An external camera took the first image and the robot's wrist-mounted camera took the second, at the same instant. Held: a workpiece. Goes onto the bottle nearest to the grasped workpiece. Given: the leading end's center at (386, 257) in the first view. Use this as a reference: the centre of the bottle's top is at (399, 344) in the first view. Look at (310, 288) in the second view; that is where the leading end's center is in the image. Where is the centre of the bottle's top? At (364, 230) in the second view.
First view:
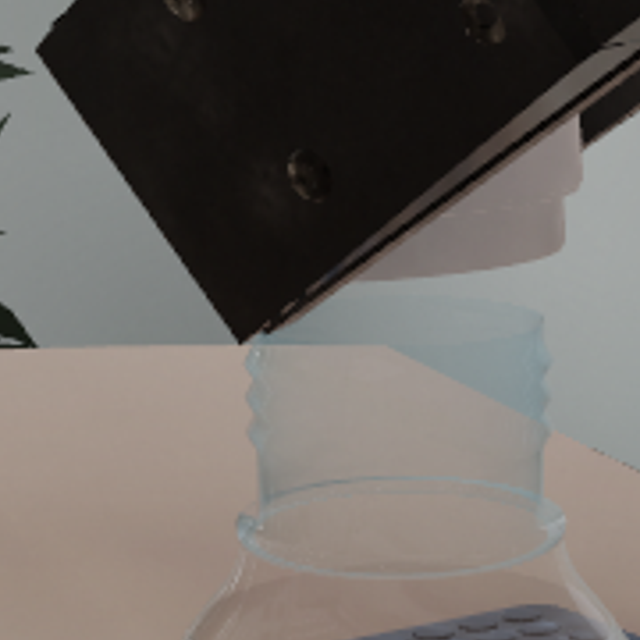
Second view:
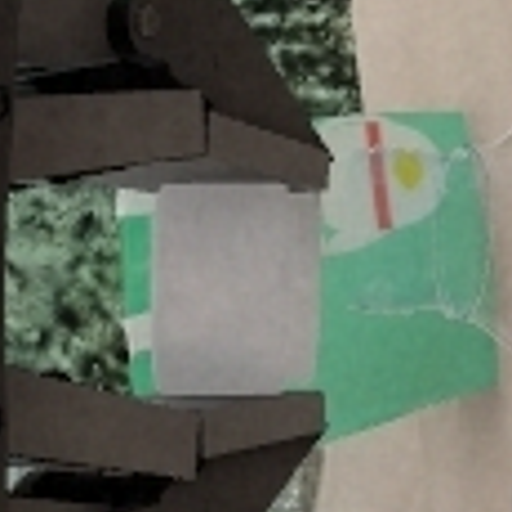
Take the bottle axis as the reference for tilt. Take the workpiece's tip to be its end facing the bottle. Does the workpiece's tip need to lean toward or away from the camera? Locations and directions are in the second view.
It needs to lean away from the camera.
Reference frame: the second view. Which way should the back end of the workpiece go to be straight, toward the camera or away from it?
Toward the camera, by 4°.
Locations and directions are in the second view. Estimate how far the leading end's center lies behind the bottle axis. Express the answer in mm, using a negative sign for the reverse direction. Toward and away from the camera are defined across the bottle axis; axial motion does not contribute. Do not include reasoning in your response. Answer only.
-2.7
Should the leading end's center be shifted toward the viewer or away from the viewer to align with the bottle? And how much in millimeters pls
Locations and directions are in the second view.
2.7 mm away
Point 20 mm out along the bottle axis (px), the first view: (396, 111)
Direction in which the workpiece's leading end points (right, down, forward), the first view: [0.06, 0.98, 0.19]
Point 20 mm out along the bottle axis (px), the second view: (241, 227)
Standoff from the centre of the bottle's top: 8.9 mm
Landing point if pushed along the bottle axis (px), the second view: (366, 288)
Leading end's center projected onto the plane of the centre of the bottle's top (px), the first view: (387, 365)
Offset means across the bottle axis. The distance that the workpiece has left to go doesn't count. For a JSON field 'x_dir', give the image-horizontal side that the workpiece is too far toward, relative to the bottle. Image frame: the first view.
left
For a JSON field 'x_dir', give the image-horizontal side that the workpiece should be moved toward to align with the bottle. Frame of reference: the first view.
right
